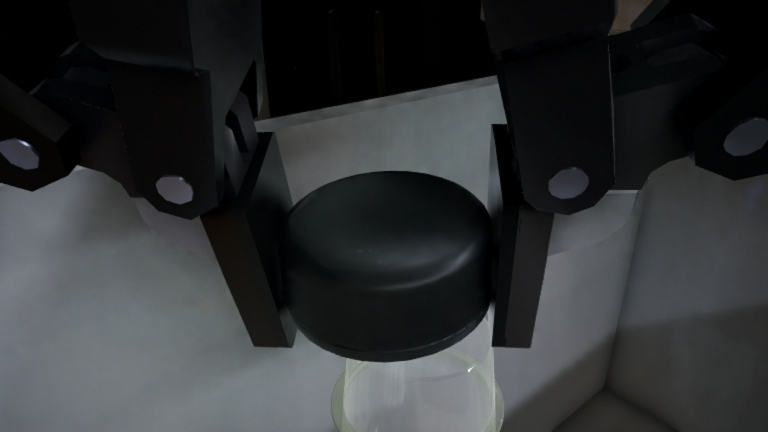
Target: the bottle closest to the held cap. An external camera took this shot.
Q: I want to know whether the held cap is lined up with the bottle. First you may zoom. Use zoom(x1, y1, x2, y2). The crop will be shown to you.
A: zoom(220, 112, 540, 432)
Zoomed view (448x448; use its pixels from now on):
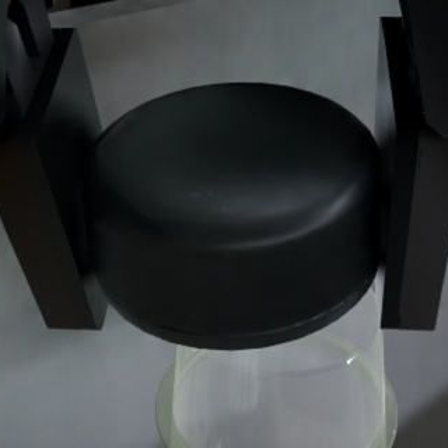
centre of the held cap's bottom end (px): (236, 243)
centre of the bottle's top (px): (280, 303)
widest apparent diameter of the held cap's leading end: 289 px
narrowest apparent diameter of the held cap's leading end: 188 px
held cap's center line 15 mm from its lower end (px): (229, 153)
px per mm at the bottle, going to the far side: 4.1
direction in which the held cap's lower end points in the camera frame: [0.07, 0.84, 0.54]
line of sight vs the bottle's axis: 52°
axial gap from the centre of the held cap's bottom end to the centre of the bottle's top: 14.1 mm
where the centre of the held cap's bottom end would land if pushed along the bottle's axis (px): (237, 324)

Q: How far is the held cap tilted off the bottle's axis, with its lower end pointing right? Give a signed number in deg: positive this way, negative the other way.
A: +3

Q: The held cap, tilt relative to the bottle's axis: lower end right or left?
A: right

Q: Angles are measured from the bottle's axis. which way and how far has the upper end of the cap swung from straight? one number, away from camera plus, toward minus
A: -7°

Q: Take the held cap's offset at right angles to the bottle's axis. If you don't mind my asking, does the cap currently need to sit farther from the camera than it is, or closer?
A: farther

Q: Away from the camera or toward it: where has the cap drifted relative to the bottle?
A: Toward it
